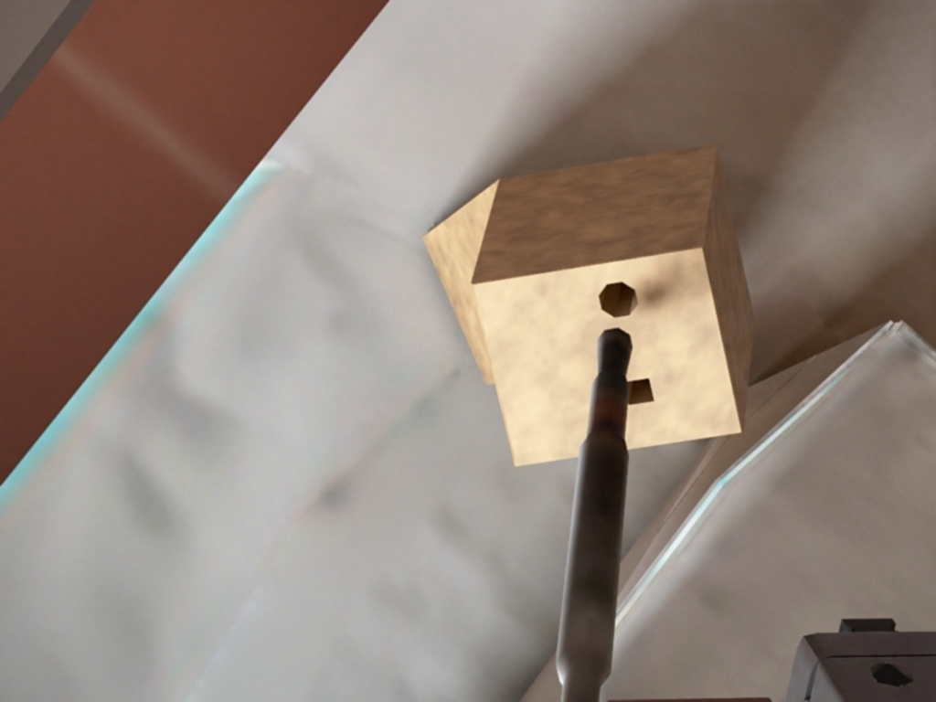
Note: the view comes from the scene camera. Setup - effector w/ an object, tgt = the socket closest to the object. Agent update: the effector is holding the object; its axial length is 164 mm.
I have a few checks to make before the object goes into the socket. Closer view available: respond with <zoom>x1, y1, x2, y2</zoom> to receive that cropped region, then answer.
<zoom>520, 270, 670, 420</zoom>
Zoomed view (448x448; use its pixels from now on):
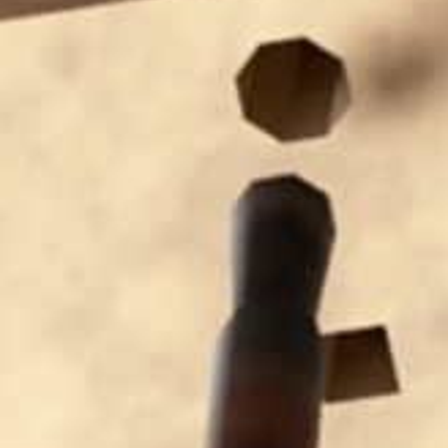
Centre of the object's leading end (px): (283, 214)
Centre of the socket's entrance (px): (293, 89)
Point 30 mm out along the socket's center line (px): (257, 287)
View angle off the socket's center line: 25°
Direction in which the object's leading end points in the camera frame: [0.08, -0.42, 0.90]
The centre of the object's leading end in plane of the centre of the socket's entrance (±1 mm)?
No
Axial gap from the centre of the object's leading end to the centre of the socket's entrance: 12.6 mm
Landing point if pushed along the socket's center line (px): (298, 133)
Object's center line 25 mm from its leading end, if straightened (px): (253, 384)
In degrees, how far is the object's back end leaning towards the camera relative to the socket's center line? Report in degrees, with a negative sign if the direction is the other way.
0
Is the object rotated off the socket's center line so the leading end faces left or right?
Left
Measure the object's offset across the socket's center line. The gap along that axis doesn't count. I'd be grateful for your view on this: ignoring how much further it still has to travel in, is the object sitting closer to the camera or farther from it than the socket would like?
farther
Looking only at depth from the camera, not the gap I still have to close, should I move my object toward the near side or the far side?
Toward the near side.
